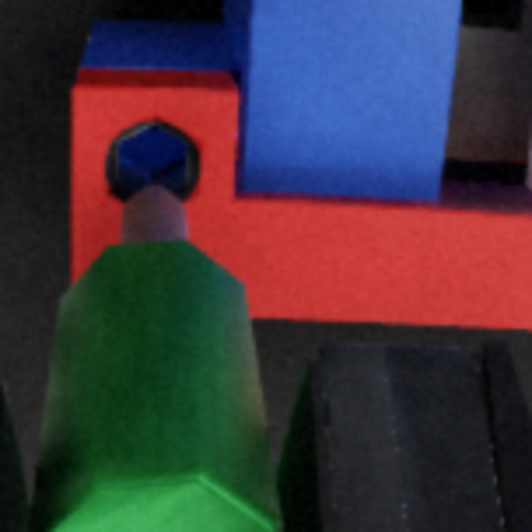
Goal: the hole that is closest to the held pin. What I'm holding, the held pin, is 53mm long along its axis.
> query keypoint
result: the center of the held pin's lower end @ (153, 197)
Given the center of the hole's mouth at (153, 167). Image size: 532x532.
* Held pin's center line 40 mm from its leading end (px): (156, 440)
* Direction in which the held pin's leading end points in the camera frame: [-0.03, -0.60, 0.80]
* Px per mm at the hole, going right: 10.3
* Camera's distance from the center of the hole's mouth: 11.0 cm
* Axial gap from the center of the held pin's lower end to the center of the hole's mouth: 3.1 mm
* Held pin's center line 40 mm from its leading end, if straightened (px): (155, 390)
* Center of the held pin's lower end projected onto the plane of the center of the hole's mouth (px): (153, 188)
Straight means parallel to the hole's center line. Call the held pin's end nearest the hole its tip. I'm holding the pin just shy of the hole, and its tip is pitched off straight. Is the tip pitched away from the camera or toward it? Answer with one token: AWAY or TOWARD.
TOWARD
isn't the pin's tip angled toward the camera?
yes
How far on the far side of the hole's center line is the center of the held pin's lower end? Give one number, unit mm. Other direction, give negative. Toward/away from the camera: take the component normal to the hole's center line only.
2.1
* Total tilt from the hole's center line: 5 degrees
